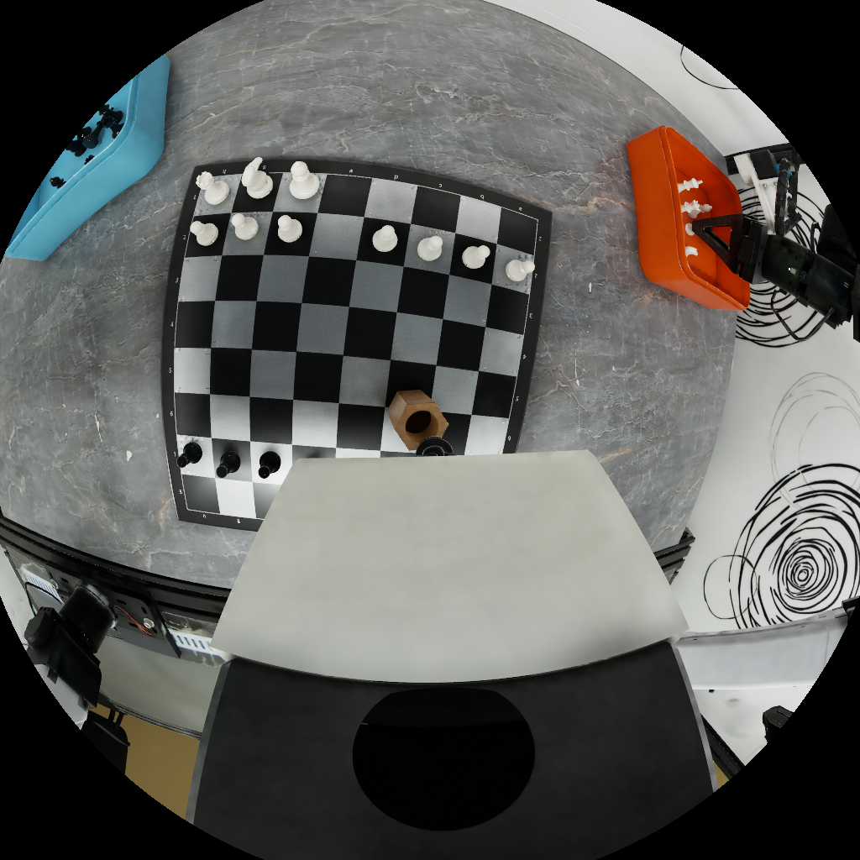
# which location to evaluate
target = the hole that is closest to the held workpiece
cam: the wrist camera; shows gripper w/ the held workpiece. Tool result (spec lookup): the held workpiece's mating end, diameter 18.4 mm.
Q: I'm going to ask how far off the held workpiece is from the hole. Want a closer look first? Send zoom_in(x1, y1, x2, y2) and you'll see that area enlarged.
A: zoom_in(380, 390, 480, 490)
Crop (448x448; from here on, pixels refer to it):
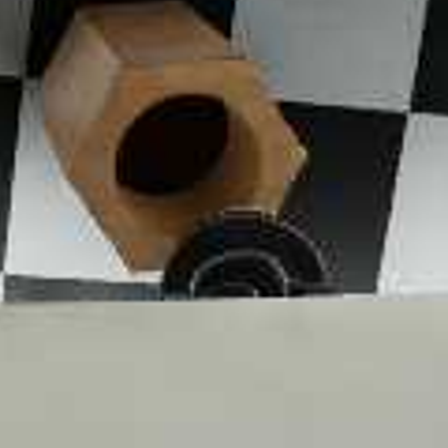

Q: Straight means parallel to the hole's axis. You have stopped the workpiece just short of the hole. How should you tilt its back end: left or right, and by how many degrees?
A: Right, 12.0°

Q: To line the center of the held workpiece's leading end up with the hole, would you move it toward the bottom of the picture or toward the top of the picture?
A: Up

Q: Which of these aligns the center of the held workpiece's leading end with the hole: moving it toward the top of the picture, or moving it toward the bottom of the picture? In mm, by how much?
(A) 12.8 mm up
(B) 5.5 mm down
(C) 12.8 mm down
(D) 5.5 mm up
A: D
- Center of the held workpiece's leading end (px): [243, 278]
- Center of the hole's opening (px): [188, 167]
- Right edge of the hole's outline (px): [262, 162]
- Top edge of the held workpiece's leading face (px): [243, 204]
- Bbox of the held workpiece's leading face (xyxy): [163, 204, 323, 349]
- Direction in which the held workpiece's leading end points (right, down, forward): [-0.01, -0.37, 0.93]
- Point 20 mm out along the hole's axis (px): [224, 216]
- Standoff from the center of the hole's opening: 25.6 mm
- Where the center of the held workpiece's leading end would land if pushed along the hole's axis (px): [196, 208]
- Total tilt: 13.0 deg
